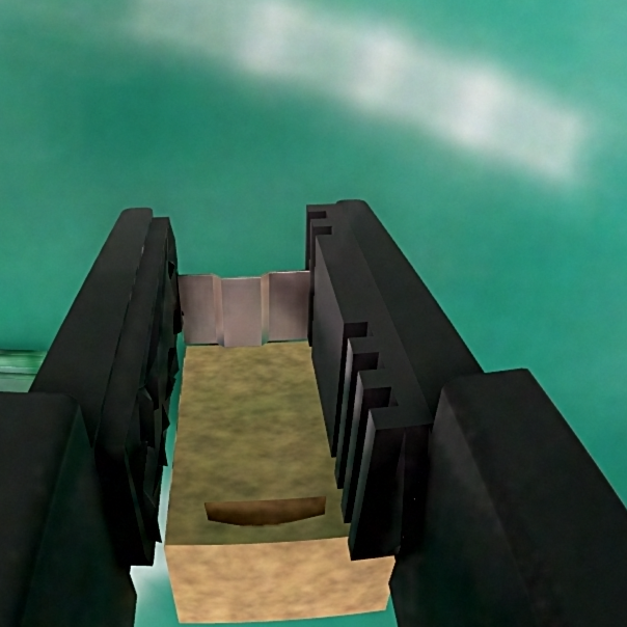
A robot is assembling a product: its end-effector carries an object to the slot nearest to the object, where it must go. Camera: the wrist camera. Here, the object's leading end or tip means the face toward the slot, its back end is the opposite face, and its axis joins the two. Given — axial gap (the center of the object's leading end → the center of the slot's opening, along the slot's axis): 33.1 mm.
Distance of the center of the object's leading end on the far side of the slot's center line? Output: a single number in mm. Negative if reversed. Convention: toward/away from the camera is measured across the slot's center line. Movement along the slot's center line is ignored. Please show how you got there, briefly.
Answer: Leading end at [248, 338], slot at [266, 512]
Gap along the axis ≈ 33.1 mm
Pushed straight in, it lands at [254, 513]
Its miss has a component of 1.0 px nearer to the camera
Scale that way ≈ 4.56 px/mm
Offset = 1.0 / 4.56 = 0.2 mm
Answer: -0.2
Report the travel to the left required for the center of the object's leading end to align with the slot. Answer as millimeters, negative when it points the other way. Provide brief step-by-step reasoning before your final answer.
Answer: Leading end at [248, 338], slot at [266, 512]
Gap along the axis ≈ 33.1 mm
Pushed straight in, it lands at [254, 513]
Its miss has a component of 12.3 px to the left
Scale that way ≈ 6.36 px/mm
Offset = 12.3 / 6.36 = 1.9 mm
Answer: -1.9
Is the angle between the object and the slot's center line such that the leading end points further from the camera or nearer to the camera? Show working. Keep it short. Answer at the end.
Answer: If it were straight, the object would be seen about 59° from end-on
It's seen about 51° from end-on
Its back end leans 59 - 51 = 8° nearer to the camera, so its leading end points further from the camera
Answer: further
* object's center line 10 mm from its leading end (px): [246, 272]
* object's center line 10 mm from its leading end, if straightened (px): [246, 266]
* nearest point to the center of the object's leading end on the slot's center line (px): [264, 337]
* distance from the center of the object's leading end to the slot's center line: 1.9 mm
